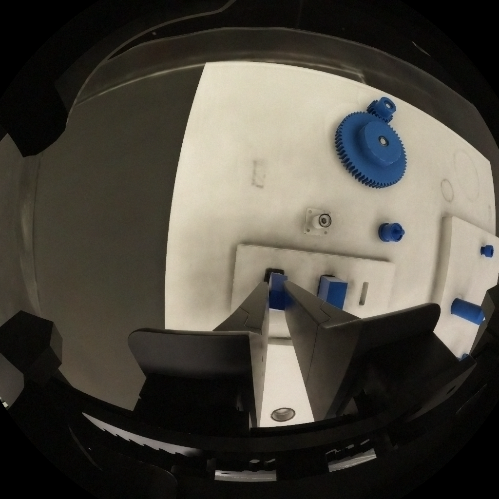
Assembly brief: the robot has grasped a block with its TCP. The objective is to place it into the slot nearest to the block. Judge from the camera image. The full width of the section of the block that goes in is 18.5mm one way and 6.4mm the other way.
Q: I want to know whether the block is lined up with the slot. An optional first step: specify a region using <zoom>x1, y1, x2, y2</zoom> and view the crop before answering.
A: <zoom>220, 240, 320, 340</zoom>
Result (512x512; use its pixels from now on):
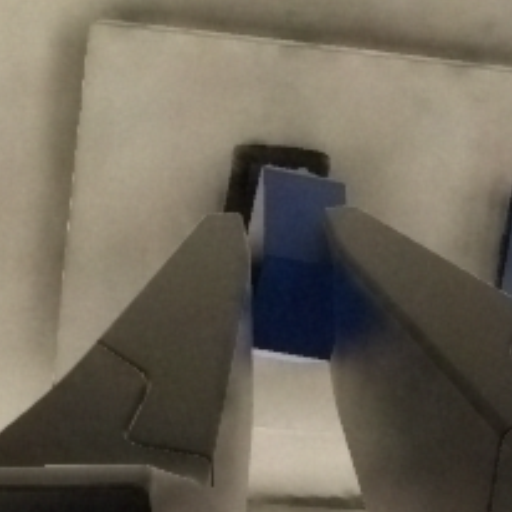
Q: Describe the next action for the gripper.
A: Twist the block 4.7° counterclockwise, as seen from its back end. Shift the block 0.6 mm left. Then push it straight in.
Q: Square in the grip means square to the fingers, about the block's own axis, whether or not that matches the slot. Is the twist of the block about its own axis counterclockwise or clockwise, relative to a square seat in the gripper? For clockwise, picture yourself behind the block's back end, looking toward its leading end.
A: Clockwise
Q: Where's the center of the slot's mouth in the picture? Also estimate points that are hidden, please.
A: (269, 242)
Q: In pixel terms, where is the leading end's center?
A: (275, 242)
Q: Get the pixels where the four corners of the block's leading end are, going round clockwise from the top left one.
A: (265, 164), (316, 174), (284, 316), (233, 307)
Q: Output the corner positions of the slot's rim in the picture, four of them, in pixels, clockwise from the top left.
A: (249, 161), (310, 168), (288, 319), (229, 313)
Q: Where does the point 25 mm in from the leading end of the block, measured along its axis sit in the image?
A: (296, 304)
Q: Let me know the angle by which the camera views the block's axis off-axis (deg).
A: 15.2°
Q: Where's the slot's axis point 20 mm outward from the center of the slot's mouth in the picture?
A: (284, 290)
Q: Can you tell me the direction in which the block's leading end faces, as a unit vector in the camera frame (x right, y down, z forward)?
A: [0.03, -0.06, 1.00]
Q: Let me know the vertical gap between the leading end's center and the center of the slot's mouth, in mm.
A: 0.3 mm
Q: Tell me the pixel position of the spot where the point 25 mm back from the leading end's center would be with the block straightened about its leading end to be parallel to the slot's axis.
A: (295, 305)
